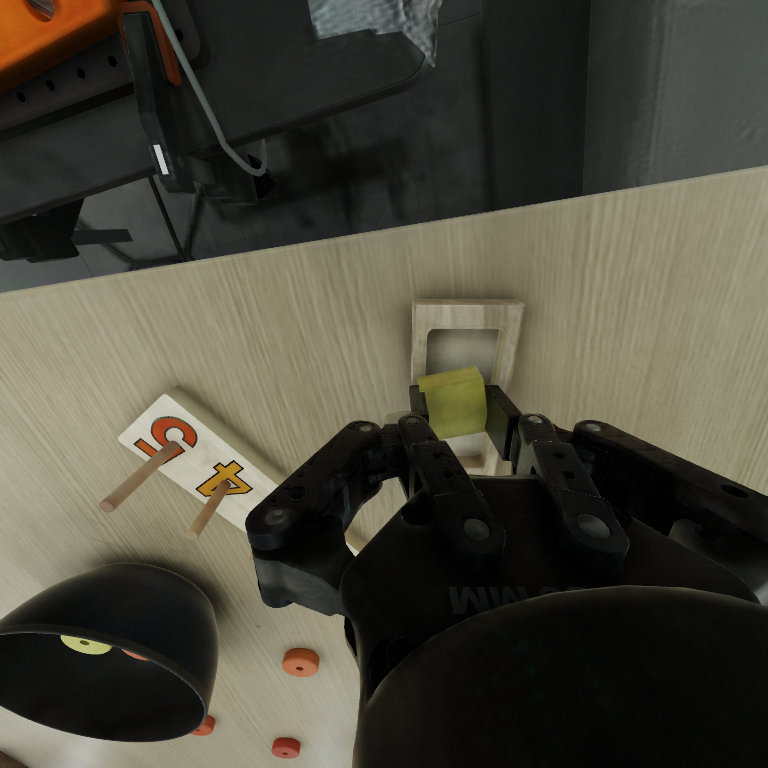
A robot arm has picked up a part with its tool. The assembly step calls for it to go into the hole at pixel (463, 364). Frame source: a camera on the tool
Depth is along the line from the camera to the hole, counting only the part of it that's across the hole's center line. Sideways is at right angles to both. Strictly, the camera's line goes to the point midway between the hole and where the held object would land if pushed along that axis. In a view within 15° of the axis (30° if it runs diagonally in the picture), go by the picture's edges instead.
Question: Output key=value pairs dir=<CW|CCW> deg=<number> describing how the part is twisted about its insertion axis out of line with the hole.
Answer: dir=CCW deg=13.5
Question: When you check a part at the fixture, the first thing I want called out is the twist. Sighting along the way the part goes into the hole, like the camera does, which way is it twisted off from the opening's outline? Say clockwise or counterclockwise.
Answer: counterclockwise
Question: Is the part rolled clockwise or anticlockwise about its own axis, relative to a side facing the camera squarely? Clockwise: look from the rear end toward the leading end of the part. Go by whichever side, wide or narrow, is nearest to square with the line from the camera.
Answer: Clockwise
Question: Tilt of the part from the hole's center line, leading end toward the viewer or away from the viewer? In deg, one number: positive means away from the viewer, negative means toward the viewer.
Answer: -0.5
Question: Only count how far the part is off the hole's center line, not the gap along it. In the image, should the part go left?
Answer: No
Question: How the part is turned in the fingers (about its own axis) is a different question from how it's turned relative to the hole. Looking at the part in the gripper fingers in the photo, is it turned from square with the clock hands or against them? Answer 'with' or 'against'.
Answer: against
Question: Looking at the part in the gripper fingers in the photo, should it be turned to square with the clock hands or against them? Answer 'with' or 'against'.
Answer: with
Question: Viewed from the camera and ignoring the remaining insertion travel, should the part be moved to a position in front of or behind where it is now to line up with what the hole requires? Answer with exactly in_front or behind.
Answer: in_front
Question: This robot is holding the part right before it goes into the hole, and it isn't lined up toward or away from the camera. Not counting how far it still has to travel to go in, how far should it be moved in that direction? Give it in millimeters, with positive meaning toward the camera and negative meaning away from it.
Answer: +13 mm
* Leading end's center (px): (450, 396)
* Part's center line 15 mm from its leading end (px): (454, 410)
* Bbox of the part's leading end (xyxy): [416, 364, 482, 424]
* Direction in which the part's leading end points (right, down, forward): [0.03, -0.44, 0.90]
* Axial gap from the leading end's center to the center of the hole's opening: 3 mm
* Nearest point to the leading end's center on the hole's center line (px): (464, 366)
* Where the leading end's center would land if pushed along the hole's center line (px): (449, 393)
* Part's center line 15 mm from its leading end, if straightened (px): (454, 410)
